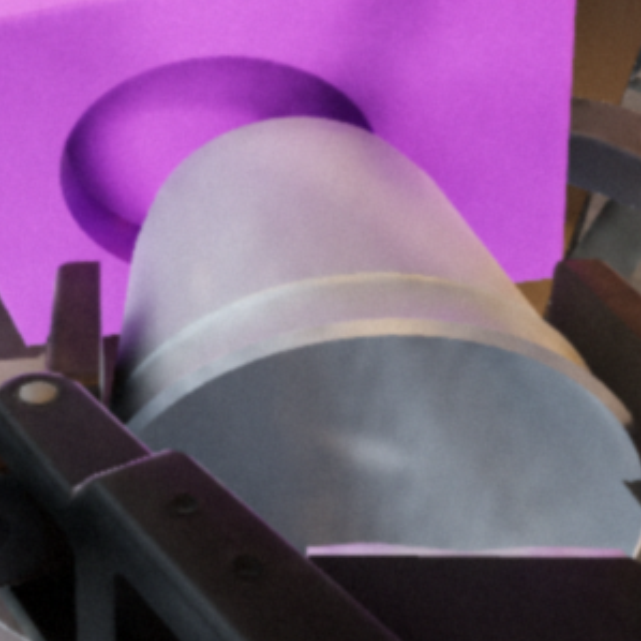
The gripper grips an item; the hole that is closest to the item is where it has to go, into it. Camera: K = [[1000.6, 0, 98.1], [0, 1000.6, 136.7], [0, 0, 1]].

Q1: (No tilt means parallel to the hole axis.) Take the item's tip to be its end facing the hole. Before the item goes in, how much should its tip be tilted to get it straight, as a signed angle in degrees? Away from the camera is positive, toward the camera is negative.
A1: -13°

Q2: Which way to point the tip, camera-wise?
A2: Toward the camera.

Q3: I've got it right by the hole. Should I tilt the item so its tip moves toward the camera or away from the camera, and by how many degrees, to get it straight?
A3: Tip toward the camera, 13°

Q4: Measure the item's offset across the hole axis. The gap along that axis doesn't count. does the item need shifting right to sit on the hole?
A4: no

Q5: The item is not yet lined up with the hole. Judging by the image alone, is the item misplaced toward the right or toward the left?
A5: Toward the right

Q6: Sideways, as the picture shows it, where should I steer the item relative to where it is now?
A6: Further left

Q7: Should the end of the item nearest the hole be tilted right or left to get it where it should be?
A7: right

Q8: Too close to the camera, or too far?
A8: Too far.

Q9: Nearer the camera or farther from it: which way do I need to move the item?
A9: Nearer the camera.

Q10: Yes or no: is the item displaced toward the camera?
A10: No
